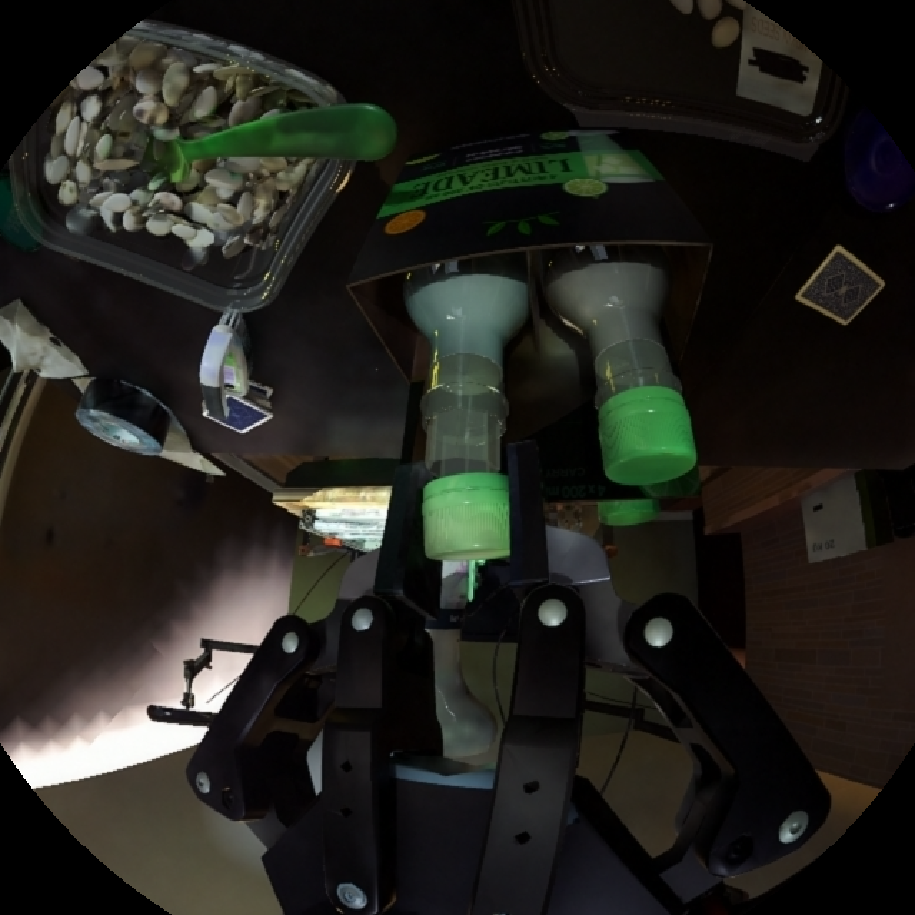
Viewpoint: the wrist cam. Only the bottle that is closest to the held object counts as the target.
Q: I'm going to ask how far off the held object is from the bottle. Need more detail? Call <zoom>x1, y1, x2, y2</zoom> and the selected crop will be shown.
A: <zoom>380, 440, 550, 610</zoom>
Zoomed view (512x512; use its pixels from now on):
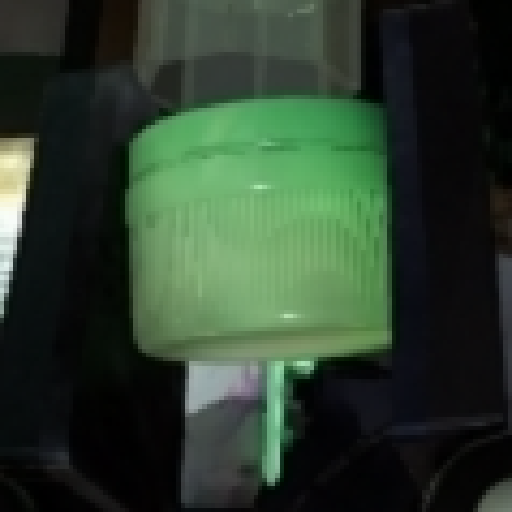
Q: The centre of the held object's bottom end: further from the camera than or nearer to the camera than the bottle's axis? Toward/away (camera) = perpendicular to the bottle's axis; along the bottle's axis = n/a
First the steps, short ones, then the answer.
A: Leading end at (273, 144), bottle at (245, 89)
Gap along the axis ≈ 5.6 mm
Pushed straight on, it lands at (275, 84)
Its miss has a component of 7.2 px nearer to the camera
Scale that way ≈ 3.98 px/mm
Offset = 7.2 / 3.98 = 1.8 mm
Answer: Nearer
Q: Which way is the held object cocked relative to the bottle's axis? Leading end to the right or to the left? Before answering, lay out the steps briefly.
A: Leading end at (273, 144)
10 mm back along its center line: (280, 257)
If it were straight, that would be at (268, 256)
The difference has a component of 12.0 px to the right
At about 11.89 px/mm, that's 12.0 / 11.89 = 1.0 mm
Its rear end leans asin(1.0 / 10) = 6° that way, so its leading end points to the left
Answer: Left
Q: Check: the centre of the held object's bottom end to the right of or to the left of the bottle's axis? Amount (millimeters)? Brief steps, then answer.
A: Leading end at (273, 144), bottle at (245, 89)
Gap along the axis ≈ 5.6 mm
Pushed straight on, it lands at (275, 84)
Its miss has a component of 29.7 px to the right
Scale that way ≈ 11.21 px/mm
Offset = 29.7 / 11.21 = 2.6 mm
Answer: 2.6 mm right
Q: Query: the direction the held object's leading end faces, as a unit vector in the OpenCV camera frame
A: [-0.05, -0.93, 0.37]
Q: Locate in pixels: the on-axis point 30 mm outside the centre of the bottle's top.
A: (229, 427)
